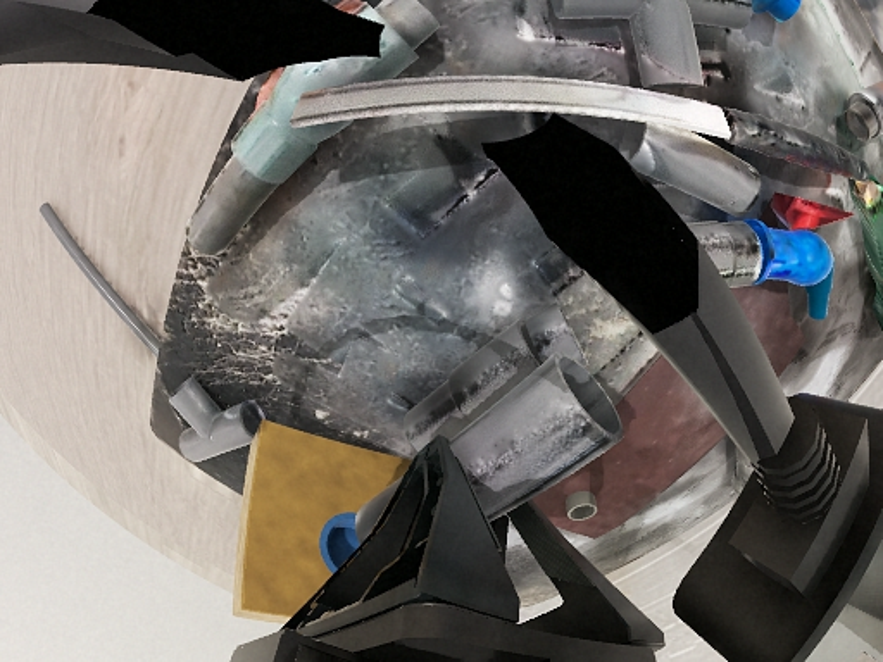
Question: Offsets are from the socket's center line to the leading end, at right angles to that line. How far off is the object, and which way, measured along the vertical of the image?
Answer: 1.4 mm toward the bottom

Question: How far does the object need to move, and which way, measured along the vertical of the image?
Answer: 1.4 mm toward the top

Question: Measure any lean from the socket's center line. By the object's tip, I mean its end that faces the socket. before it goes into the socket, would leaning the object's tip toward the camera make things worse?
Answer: yes

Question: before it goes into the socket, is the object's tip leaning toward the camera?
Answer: yes

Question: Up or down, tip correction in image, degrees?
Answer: Down 3°

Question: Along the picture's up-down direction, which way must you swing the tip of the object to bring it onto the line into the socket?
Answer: Downward

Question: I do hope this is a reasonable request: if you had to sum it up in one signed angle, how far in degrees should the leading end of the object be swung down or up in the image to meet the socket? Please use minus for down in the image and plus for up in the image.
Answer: -3°

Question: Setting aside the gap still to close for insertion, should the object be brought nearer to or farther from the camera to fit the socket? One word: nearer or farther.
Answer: farther
